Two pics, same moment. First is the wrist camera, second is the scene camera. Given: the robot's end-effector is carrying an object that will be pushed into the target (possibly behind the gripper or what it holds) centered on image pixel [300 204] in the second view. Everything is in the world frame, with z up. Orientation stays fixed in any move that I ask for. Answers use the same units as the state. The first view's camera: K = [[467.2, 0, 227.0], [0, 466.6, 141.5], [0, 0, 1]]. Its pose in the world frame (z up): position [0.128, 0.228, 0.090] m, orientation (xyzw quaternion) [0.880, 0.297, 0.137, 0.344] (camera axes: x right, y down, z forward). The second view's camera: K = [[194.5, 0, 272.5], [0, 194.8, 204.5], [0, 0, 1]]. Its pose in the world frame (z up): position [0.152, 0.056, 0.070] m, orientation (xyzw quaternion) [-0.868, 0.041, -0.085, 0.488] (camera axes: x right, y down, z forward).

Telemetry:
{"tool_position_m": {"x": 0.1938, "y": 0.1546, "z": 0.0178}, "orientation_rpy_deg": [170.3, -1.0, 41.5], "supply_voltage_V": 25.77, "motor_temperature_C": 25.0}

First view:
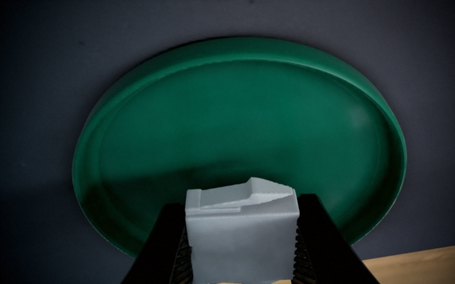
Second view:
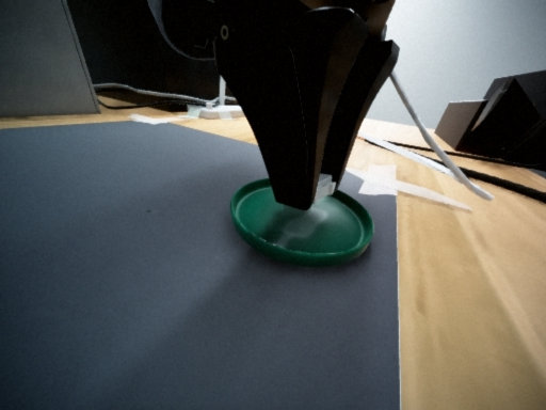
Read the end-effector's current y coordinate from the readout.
0.1546
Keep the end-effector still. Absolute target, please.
{"x": 0.1938, "y": 0.1546, "z": 0.0178}
